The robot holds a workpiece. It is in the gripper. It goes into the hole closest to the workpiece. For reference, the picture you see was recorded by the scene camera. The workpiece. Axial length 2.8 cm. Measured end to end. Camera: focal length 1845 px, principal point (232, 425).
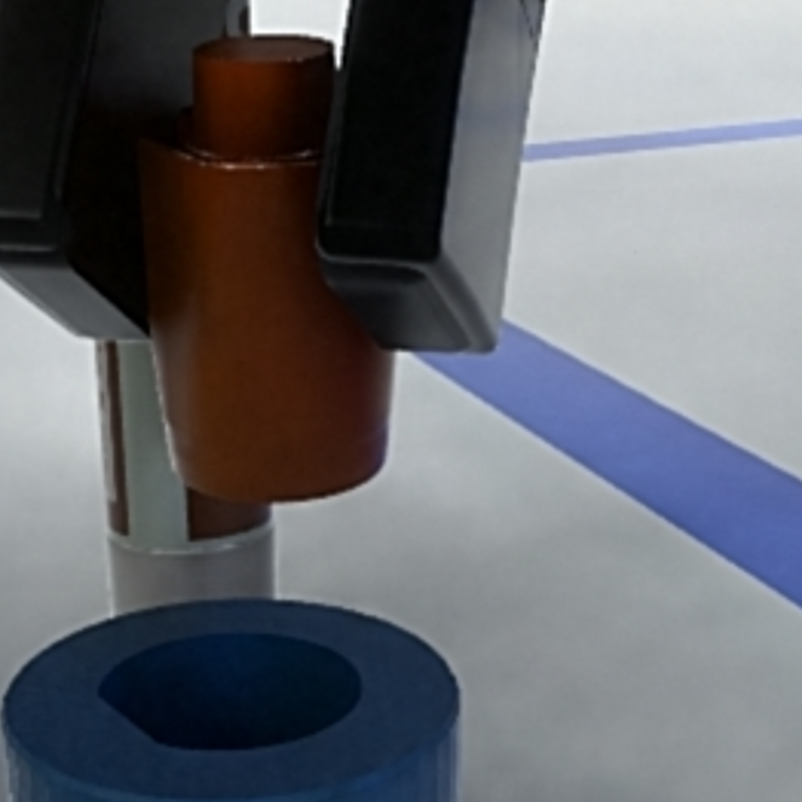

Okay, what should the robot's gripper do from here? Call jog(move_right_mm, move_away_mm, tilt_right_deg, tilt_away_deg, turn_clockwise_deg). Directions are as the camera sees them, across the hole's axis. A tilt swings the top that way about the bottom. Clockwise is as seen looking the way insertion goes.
jog(-4.1, 0.2, 0, 5, 0)

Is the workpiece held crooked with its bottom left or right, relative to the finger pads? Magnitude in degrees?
Left, 0.8°
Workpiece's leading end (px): (279, 459)
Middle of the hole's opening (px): (229, 687)
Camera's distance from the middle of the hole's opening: 13.4 cm
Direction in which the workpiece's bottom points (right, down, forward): [0.04, 0.92, 0.39]
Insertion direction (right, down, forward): [0.04, 0.95, 0.31]
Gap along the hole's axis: 17 mm
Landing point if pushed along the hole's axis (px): (287, 686)
